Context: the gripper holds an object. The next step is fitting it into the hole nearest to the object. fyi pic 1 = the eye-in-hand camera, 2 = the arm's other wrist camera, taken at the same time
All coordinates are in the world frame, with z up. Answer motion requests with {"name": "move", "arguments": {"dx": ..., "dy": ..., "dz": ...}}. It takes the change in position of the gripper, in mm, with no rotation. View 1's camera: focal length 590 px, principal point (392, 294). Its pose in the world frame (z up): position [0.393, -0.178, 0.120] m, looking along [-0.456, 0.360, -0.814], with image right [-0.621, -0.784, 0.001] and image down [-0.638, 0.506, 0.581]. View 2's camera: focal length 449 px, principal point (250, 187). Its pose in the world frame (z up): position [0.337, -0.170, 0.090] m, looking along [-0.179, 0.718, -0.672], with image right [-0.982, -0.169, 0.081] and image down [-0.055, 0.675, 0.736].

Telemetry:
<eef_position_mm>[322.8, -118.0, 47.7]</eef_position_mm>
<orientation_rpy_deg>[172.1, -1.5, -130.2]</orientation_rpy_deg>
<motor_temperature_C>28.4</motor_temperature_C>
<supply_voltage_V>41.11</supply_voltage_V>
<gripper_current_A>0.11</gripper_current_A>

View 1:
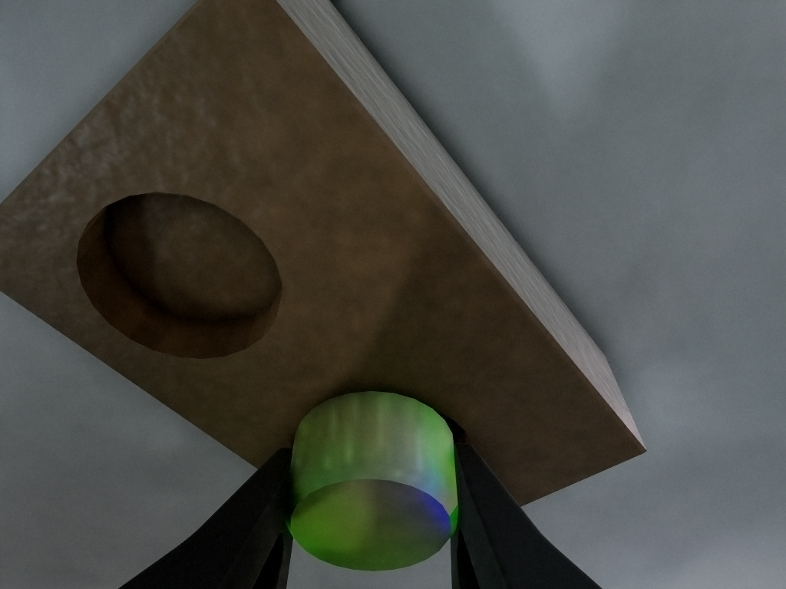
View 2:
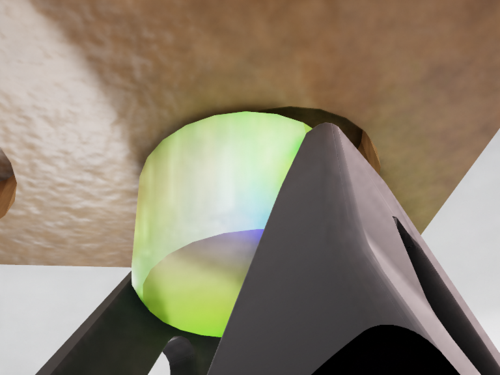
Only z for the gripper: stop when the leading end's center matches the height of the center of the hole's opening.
{"name": "move", "arguments": {"dx": 0.0, "dy": 0.0, "dz": -0.7}}
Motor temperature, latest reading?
28.4 C
